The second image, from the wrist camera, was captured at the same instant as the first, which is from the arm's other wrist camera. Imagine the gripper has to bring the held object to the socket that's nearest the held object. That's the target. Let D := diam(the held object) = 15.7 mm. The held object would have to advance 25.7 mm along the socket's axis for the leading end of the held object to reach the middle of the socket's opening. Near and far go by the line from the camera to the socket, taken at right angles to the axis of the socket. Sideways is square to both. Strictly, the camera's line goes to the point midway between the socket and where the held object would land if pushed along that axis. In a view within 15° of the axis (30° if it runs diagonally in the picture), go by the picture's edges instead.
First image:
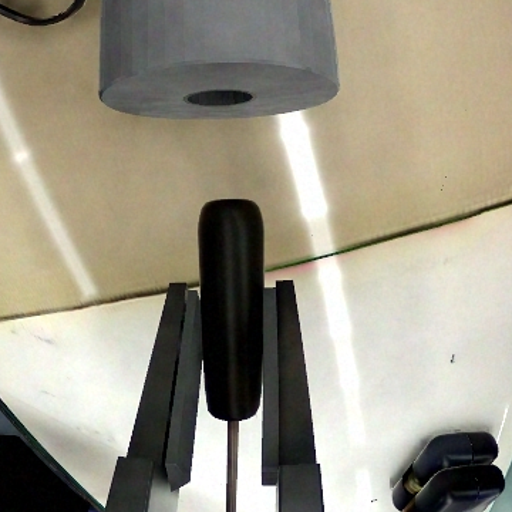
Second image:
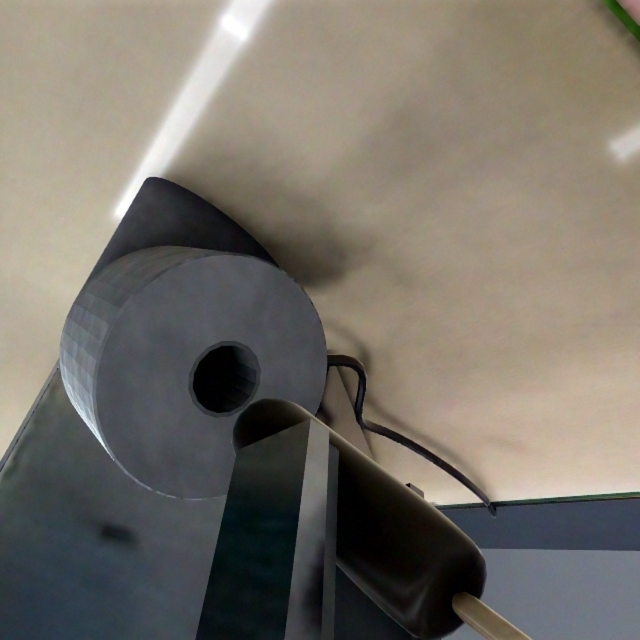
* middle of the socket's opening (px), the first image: [219, 98]
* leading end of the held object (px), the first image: [230, 200]
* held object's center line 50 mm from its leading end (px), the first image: [233, 402]
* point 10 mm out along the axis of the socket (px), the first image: [221, 137]
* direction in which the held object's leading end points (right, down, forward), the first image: [-0.02, -1.00, 0.04]
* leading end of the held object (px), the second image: [260, 427]
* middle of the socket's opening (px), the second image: [225, 379]
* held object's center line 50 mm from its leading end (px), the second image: [436, 581]
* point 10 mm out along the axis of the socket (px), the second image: [245, 389]
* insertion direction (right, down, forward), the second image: [-0.57, -0.15, 0.81]
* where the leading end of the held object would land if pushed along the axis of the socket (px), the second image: [207, 393]
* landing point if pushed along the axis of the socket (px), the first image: [226, 93]

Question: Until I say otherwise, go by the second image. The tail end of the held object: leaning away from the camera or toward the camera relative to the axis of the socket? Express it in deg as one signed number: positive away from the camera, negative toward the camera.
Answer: 0

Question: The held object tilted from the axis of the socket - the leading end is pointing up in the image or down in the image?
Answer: up

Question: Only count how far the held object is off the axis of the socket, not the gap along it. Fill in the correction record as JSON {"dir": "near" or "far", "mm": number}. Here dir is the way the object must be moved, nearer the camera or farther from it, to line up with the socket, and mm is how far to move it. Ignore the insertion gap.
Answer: {"dir": "far", "mm": 2}
